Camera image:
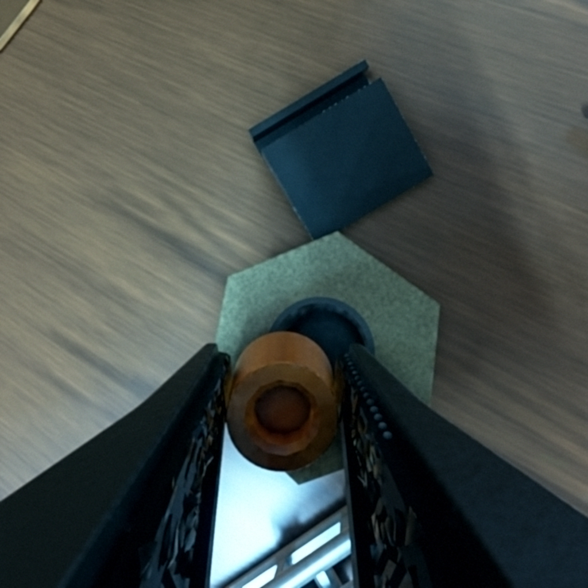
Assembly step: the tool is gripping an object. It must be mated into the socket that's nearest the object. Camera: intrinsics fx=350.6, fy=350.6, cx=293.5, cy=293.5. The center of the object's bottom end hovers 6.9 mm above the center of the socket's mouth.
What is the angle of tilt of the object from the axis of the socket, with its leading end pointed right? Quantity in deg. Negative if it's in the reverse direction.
-9
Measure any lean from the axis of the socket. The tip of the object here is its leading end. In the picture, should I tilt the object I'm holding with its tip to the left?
No
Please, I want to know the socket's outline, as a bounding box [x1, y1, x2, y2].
[271, 303, 368, 400]
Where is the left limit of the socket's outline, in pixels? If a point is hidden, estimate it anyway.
(271, 350)
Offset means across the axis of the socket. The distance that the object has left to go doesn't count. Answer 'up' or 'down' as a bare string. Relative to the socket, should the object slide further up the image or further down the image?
up
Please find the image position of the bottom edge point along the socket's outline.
(319, 400)
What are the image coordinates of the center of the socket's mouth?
(319, 350)
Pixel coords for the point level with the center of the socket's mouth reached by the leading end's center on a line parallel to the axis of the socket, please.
(286, 379)
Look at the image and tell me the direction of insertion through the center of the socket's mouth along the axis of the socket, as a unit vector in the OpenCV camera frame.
[0.14, 0.20, 0.97]
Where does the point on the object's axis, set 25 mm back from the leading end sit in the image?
(282, 412)
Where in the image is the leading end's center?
(283, 380)
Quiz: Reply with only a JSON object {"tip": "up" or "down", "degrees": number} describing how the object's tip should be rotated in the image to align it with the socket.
{"tip": "down", "degrees": 14}
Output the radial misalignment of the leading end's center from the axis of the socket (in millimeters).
14 mm
